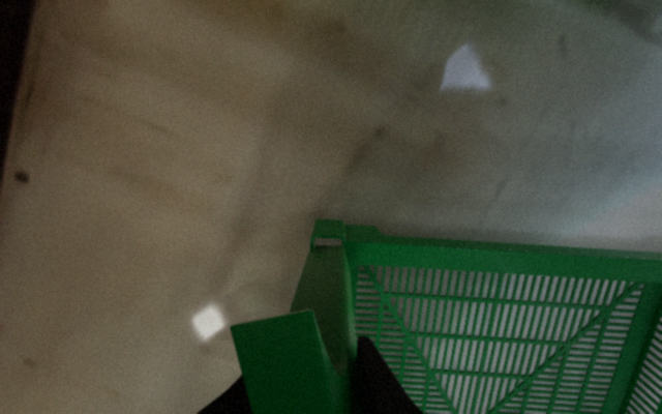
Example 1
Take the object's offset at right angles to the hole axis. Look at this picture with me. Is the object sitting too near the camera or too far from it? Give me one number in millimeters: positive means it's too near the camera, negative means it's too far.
-4.4 mm
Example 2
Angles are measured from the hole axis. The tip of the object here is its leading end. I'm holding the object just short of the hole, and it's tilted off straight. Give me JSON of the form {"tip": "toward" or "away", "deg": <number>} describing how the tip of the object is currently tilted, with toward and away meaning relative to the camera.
{"tip": "away", "deg": 11}
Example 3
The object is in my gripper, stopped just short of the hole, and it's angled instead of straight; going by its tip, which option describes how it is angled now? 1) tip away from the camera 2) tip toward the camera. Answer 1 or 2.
1
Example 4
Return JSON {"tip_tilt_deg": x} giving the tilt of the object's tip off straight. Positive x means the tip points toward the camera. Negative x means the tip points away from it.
{"tip_tilt_deg": -11}
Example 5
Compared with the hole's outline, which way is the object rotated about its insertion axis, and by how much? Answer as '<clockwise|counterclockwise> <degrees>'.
counterclockwise 16
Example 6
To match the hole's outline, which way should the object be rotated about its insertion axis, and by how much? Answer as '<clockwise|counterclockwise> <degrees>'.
clockwise 16
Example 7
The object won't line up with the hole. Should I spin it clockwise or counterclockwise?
Spin it 16° clockwise.
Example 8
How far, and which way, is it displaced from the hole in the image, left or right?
2.2 mm right
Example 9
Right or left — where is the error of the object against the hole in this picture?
Right
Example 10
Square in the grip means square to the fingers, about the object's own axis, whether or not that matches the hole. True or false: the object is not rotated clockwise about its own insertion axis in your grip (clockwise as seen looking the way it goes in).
True
